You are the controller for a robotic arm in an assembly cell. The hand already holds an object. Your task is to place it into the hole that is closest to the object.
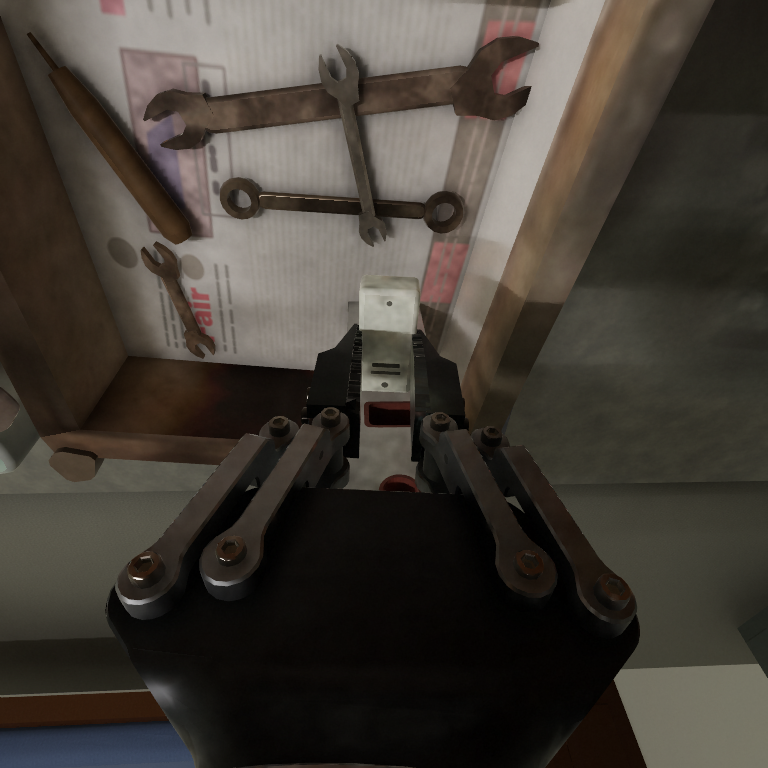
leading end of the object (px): [384, 383]
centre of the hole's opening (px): [393, 414]
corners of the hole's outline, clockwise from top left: [368, 403], [416, 403], [419, 424], [369, 425]
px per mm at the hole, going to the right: 2.1
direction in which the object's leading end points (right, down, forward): [-0.04, 0.77, 0.64]
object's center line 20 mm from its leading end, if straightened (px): [386, 345]
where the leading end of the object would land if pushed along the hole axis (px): [382, 422]
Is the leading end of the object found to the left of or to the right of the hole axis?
left
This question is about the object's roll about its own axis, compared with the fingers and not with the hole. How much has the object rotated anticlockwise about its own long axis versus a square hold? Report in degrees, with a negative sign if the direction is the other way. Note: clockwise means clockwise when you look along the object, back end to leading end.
1
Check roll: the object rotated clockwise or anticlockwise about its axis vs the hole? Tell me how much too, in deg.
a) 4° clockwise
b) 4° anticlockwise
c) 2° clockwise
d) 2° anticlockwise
a
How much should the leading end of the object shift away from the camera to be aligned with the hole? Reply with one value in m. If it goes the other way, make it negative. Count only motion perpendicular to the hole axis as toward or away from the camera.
0.0060
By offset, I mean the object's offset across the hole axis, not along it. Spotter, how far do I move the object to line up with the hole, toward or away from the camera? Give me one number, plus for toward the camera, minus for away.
-6.0 mm
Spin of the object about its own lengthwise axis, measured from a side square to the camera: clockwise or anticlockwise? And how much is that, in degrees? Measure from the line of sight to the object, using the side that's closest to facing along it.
anticlockwise, 1°
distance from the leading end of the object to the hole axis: 0.0077 m
